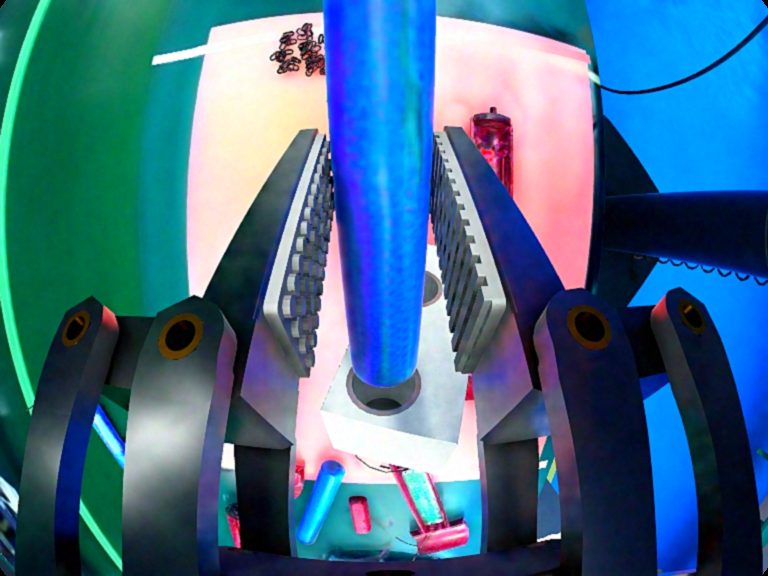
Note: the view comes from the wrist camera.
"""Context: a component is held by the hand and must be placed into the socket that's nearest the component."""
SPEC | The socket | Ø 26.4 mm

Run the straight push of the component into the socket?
No. Tilt the component's rear end 6° toward the camera, pivoting on its leading end. Then slide it straight in.
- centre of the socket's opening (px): x=383, y=382
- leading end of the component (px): x=384, y=364
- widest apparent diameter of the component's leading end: 63 px
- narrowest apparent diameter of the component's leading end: 48 px
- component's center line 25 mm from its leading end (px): x=383, y=315
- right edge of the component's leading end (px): x=415, y=364
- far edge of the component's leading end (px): x=384, y=341
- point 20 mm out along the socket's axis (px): x=384, y=354
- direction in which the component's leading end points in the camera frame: [0.01, 0.80, 0.61]
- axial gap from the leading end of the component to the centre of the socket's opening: 14 mm
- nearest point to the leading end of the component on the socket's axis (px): x=383, y=364
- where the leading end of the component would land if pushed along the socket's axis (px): x=384, y=382
